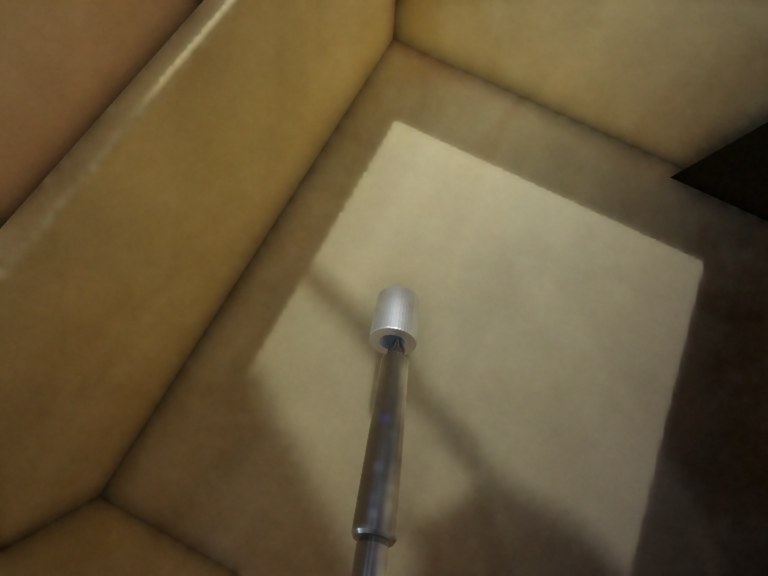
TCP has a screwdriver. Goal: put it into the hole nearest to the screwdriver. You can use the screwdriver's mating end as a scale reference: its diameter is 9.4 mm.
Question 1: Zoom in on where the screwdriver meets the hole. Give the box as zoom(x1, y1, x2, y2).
zoom(350, 300, 480, 430)
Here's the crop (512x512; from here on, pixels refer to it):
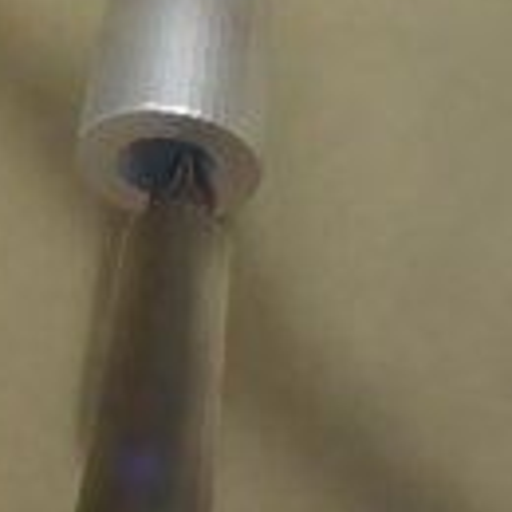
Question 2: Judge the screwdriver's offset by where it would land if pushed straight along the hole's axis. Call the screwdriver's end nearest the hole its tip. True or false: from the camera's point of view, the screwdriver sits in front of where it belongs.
True
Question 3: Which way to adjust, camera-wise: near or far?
Far.
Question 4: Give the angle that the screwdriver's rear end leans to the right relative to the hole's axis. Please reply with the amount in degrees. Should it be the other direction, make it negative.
0
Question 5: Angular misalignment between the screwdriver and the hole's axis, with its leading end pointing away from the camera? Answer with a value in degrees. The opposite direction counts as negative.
11
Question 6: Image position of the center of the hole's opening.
(167, 168)
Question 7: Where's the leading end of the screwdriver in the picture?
(188, 150)
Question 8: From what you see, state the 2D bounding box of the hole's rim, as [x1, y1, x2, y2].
[116, 137, 219, 198]
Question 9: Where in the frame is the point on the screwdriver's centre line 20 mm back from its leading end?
(167, 322)
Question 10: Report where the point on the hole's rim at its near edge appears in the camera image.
(171, 137)
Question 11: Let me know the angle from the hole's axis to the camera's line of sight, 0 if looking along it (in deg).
55
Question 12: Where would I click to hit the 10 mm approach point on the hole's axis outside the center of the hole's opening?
(154, 258)
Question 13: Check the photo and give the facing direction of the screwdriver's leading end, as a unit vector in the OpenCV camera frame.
[0.13, -0.55, 0.83]
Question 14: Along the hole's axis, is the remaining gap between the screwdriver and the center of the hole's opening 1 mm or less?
Yes
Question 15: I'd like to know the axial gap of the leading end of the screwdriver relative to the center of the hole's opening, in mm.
0.2
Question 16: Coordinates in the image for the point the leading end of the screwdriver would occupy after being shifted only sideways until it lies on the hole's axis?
(167, 170)
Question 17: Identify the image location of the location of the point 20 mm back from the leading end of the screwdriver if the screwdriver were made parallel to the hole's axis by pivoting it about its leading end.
(163, 347)
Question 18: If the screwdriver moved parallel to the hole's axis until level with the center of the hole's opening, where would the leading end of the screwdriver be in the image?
(188, 148)
